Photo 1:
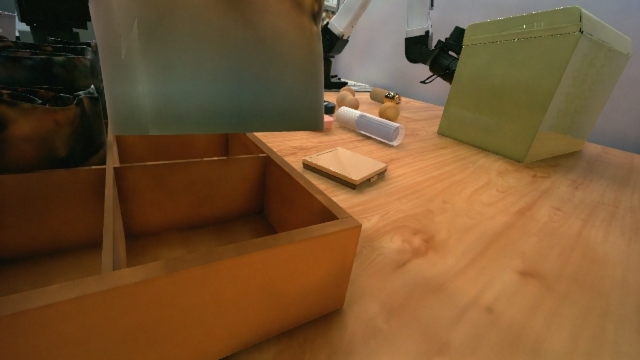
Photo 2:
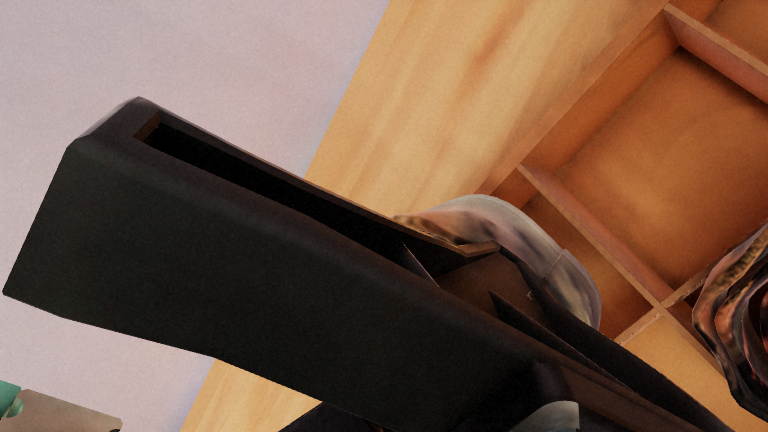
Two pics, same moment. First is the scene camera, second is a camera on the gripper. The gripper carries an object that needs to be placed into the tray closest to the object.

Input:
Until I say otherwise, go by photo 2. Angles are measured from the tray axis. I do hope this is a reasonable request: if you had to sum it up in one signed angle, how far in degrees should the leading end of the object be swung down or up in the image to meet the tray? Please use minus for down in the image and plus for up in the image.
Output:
-14°
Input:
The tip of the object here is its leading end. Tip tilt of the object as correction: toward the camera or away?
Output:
As correction, the tip should be tilted 8° toward the camera.
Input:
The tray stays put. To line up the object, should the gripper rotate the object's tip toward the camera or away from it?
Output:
Rotate the tip 8° toward the camera.
